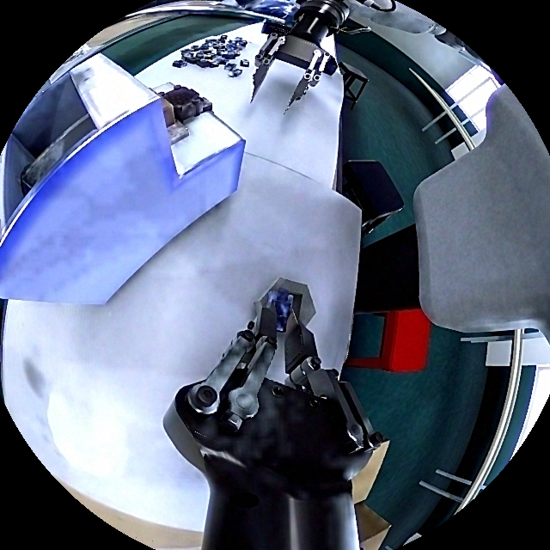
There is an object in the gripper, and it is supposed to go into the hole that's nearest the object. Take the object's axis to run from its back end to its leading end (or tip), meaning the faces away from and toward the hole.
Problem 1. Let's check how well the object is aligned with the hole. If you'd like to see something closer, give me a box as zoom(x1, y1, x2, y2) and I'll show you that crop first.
zoom(210, 260, 310, 360)
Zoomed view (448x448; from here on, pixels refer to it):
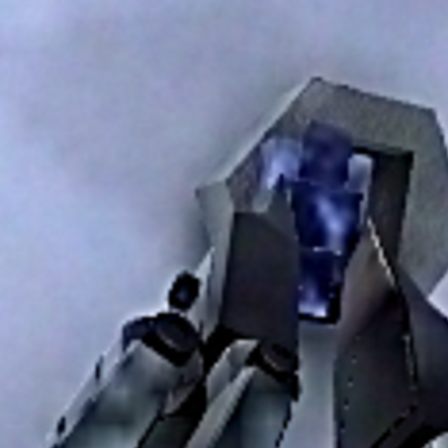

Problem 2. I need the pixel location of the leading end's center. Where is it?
(298, 220)

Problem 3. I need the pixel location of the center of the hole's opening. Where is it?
(357, 208)

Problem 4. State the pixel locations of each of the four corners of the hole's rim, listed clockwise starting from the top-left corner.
(322, 129), (414, 151), (392, 286), (297, 268)

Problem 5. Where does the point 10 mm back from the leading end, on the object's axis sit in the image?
(316, 218)

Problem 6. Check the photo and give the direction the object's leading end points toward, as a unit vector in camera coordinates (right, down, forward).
[-0.32, 0.20, 0.93]

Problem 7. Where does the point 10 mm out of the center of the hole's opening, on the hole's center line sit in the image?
(378, 205)

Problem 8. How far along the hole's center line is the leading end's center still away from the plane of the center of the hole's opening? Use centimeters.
0.0 cm

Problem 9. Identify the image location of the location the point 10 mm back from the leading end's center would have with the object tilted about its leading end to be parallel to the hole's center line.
(316, 218)

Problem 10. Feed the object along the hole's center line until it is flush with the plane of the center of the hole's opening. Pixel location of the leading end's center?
(297, 220)

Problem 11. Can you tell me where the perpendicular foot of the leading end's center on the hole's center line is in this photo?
(358, 208)

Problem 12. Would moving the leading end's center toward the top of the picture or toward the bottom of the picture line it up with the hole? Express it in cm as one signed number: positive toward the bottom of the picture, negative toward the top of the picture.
-0.1

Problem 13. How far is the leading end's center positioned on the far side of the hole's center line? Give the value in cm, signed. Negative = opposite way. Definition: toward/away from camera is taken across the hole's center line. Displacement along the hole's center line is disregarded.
-1.2

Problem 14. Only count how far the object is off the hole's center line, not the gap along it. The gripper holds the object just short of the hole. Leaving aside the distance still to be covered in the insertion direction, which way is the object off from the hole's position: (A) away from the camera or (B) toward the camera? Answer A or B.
B

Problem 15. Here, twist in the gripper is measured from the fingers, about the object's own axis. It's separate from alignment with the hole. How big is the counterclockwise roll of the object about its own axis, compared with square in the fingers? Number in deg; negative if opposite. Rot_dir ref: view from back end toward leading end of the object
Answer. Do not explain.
17
